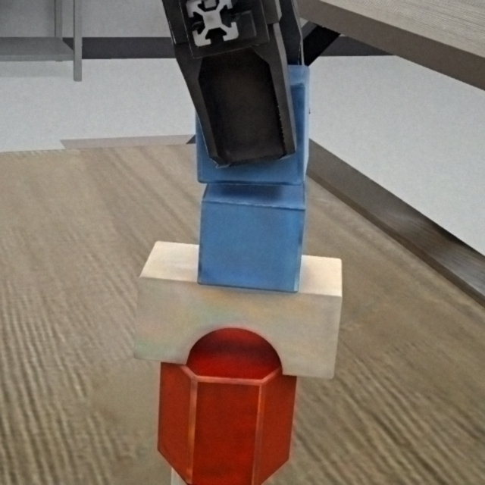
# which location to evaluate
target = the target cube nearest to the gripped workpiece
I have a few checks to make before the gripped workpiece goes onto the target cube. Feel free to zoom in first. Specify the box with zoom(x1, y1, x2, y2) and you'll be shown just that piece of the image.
zoom(140, 90, 360, 310)
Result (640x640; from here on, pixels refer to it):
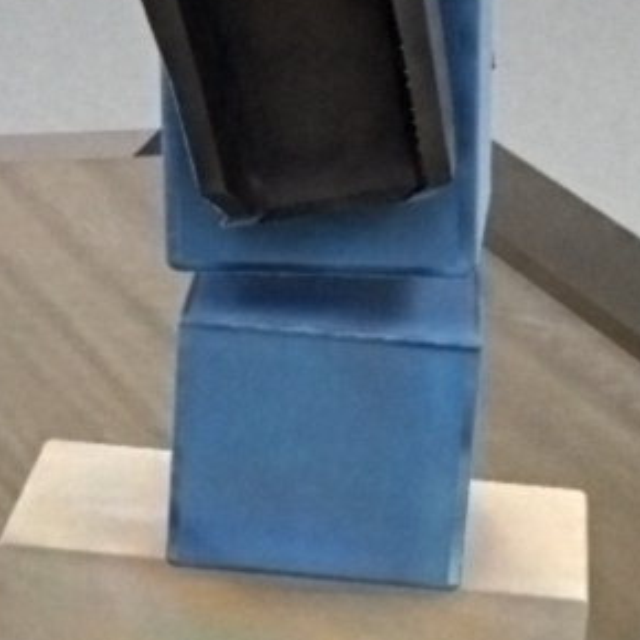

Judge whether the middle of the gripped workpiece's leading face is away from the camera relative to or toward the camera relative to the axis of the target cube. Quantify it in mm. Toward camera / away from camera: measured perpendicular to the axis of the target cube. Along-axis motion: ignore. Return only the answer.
0.6 mm away

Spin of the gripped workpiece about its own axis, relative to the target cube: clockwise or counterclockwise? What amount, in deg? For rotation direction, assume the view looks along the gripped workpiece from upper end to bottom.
3° clockwise

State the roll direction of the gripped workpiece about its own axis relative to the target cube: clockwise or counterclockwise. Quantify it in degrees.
3° clockwise

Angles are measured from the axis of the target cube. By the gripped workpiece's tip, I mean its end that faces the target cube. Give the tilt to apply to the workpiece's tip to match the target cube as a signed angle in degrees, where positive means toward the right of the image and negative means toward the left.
-4°

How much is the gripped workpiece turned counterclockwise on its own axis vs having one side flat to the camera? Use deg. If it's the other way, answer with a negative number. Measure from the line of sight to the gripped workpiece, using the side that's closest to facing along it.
-6

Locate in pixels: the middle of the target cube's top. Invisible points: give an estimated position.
(337, 283)

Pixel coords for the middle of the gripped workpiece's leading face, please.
(333, 236)

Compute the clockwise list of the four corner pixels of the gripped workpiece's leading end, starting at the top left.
(204, 193), (492, 200), (476, 283), (159, 275)

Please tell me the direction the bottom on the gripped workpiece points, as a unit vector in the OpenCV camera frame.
[0.01, 0.93, 0.36]

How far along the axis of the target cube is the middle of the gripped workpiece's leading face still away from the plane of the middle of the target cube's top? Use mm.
4.8 mm

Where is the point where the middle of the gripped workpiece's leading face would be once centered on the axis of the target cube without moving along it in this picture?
(341, 238)

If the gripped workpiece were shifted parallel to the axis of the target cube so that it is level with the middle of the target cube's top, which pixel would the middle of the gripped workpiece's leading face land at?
(329, 280)
